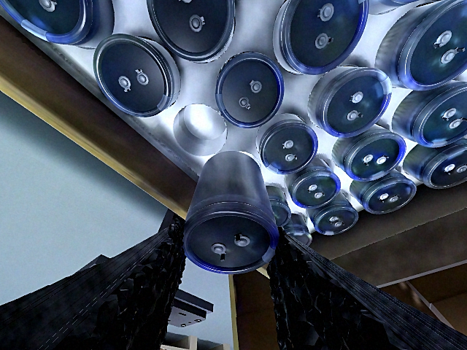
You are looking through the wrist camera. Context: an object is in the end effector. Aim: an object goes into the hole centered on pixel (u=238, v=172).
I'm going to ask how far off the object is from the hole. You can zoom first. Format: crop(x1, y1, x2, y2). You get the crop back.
crop(80, 50, 340, 310)
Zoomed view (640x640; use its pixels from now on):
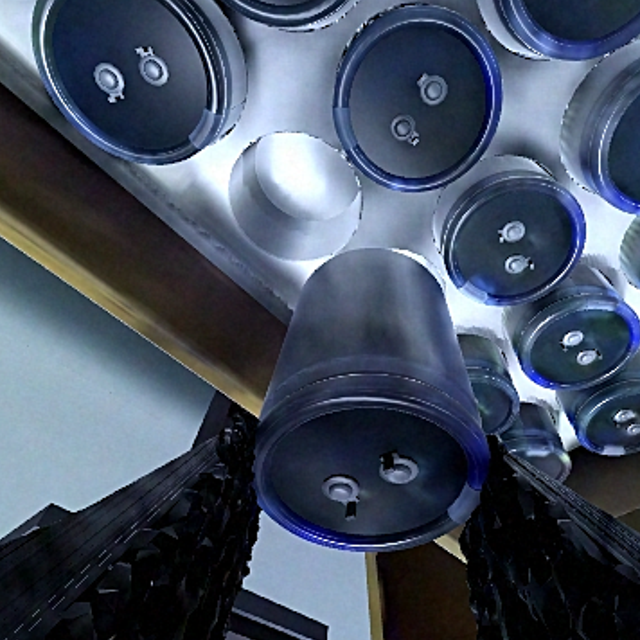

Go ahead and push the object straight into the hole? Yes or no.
No. Tilt the object's rear end 3.7 degrees farther from the camera, pivoting on its leading end. Move the object 5.4 mm right and 17.7 mm farther from the camera. Then guide it straight in.

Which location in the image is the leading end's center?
(372, 315)

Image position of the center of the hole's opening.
(390, 301)

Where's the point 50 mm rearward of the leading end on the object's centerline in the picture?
(369, 485)

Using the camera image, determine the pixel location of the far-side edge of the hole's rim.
(391, 345)

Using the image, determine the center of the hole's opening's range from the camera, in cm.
14.4 cm

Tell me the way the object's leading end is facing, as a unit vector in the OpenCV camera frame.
[0.00, -0.51, 0.86]

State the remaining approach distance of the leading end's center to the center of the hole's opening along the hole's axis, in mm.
33.4 mm

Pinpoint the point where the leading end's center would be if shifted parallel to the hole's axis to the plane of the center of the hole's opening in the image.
(372, 256)

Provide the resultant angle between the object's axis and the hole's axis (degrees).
3.7 degrees

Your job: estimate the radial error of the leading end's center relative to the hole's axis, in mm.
18.5 mm
